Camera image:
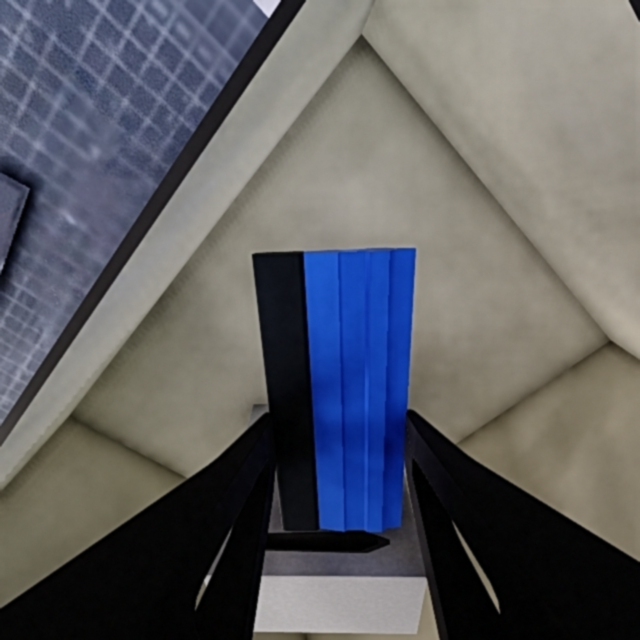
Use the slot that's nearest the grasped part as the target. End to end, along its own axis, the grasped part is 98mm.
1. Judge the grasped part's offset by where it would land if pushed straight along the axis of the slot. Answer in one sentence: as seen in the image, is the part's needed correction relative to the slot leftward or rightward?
Its needed correction is leftward.
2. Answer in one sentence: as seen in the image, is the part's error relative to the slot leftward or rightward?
Its error is rightward.
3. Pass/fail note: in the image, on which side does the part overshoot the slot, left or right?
Right
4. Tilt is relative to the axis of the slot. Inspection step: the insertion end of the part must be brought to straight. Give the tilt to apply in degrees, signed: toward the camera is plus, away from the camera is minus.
-7°
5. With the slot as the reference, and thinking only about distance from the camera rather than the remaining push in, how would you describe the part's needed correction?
Further from the camera
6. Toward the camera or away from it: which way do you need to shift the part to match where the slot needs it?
Away
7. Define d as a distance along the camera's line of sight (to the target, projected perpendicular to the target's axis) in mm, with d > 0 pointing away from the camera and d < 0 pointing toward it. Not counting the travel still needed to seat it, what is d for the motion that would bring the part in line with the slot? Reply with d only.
1.0
